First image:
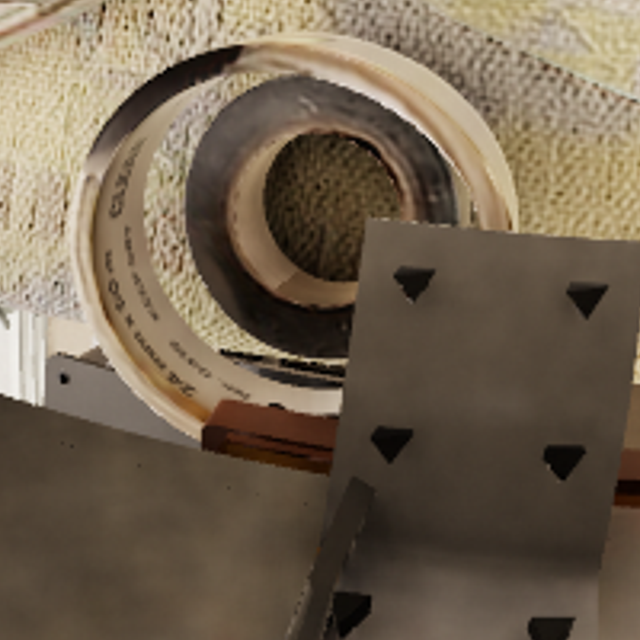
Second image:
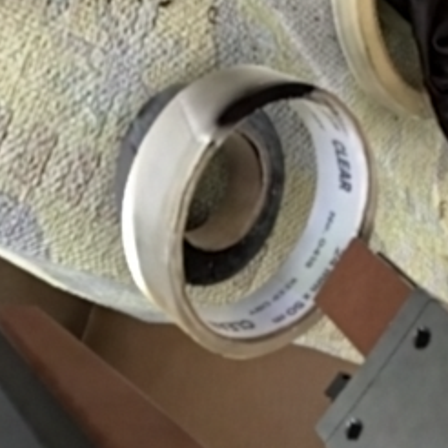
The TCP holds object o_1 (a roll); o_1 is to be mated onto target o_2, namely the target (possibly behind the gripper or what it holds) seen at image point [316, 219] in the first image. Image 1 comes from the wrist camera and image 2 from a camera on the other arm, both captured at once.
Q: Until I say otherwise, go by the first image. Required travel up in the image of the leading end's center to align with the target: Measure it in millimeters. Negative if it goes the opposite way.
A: +1
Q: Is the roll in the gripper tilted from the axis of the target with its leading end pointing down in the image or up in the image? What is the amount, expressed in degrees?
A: up, 6°
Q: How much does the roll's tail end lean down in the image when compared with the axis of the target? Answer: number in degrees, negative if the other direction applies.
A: +6
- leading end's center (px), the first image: (310, 228)
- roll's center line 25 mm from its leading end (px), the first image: (282, 260)
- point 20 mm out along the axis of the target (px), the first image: (295, 233)
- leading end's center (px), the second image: (234, 196)
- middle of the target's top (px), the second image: (219, 189)
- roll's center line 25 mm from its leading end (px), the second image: (278, 220)
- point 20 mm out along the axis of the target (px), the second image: (255, 201)
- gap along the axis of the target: 8 mm
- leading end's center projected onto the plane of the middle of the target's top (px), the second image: (220, 192)
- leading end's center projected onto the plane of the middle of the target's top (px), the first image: (318, 223)
